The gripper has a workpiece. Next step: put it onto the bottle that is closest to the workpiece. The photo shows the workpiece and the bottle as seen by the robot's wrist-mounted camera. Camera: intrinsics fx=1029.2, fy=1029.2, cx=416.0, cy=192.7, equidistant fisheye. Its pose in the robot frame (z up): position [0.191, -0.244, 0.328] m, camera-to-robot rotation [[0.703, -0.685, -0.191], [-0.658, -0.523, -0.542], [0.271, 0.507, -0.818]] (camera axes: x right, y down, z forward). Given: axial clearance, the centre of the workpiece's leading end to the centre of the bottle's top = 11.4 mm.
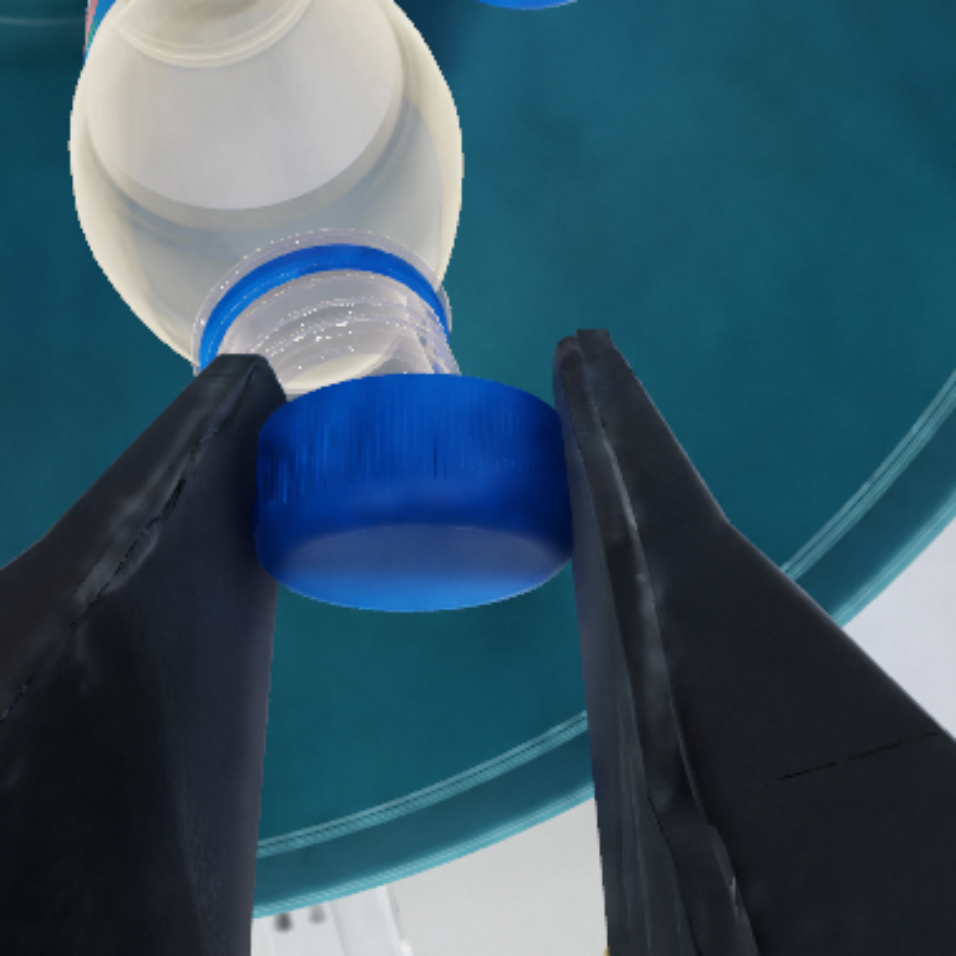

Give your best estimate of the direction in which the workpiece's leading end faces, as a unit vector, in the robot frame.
[0.39, 0.07, -0.92]
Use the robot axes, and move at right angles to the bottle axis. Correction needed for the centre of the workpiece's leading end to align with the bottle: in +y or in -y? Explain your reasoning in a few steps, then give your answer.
Move right ≈ -5.3 mm, along [0.86, -0.51, 0.00]
Move away from the camera ≈ 6.7 mm, along [-0.51, -0.86, 0.00]
y: -5.3 × -0.51 + 6.7 × -0.86 = -3.1 mm
So: -y
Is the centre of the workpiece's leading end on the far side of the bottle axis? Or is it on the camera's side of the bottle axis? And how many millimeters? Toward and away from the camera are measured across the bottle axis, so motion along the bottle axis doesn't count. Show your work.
Leading end at [413, 448], bottle at [352, 431]
Gap along the axis ≈ 11.4 mm
Pushed straight on, it lands at [384, 374]
Its miss has a component of 43.5 px towards the camera
Scale that way ≈ 6.53 px/mm
Offset = 43.5 / 6.53 = 6.7 mm
So: 6.7 mm to the camera's side
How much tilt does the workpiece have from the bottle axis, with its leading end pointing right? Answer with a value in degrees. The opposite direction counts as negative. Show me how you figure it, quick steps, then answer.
Leading end at [413, 448]
10 mm back along its center line: [415, 543]
If it were straight, that would be at [442, 523]
The difference has a component of 32.2 px left
At about 10.82 px/mm, that's 32.2 / 10.82 = 3.0 mm
Its rear end leans asin(3.0 / 10) = 17° that way, so its leading end points right
So: 17
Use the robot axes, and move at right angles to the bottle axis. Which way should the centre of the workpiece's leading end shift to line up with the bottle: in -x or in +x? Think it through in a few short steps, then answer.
Move right ≈ -5.3 mm, along [0.86, -0.51, 0.00]
Move away from the camera ≈ 6.7 mm, along [-0.51, -0.86, 0.00]
x: -5.3 × 0.86 + 6.7 × -0.51 = -8.0 mm
So: -x
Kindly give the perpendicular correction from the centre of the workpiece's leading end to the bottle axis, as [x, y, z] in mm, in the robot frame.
[-8.0, -3.0, 0.0]
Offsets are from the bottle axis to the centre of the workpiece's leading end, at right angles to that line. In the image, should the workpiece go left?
Yes
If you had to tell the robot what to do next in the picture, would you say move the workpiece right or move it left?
I'd say move it left.
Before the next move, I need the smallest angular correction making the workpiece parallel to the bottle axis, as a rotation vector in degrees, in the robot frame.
[-4, 23, 0]
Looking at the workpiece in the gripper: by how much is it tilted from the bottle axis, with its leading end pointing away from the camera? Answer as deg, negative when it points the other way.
-15
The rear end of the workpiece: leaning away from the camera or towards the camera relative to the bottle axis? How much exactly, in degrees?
15 deg away
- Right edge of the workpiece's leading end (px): [568, 435]
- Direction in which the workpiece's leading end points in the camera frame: [-0.02, -0.77, 0.64]
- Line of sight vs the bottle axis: 46 deg
